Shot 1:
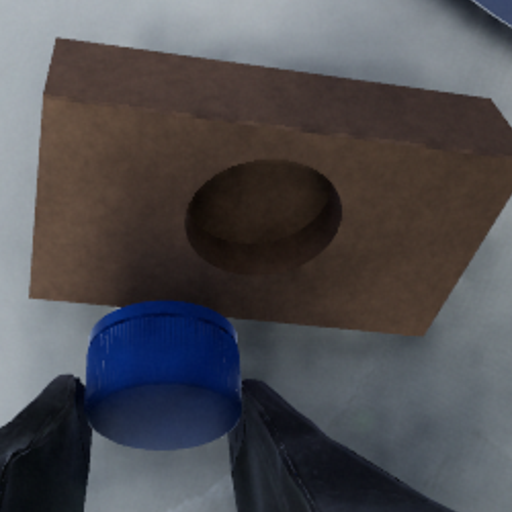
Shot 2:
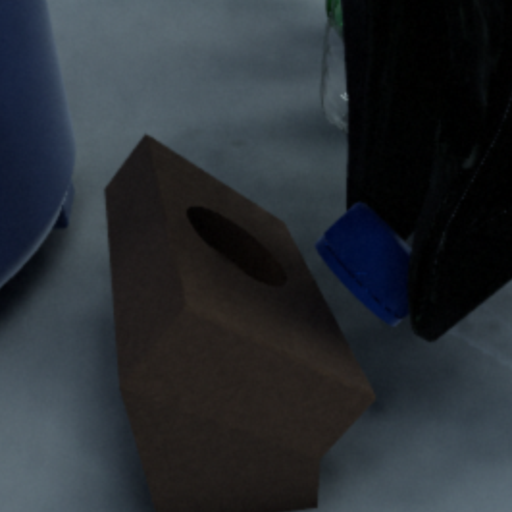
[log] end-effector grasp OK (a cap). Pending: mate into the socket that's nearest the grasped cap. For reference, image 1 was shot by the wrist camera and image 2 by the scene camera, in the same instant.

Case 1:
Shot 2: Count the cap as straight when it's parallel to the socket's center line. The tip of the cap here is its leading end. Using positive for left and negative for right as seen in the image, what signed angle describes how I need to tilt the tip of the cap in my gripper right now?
-5°
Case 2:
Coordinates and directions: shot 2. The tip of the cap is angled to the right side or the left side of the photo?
It is angled to the left side.
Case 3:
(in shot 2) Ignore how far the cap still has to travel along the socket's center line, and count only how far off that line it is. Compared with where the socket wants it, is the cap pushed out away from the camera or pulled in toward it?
Pulled in
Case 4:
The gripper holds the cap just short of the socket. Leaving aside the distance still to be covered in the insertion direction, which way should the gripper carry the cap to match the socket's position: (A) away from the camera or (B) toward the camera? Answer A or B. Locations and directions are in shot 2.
A
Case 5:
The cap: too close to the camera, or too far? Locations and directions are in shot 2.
Too close
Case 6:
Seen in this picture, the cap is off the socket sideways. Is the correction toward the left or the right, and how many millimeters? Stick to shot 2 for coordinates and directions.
Toward the left, 28.4 mm
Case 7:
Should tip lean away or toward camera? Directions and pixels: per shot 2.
away
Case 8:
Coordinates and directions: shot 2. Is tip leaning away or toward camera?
toward
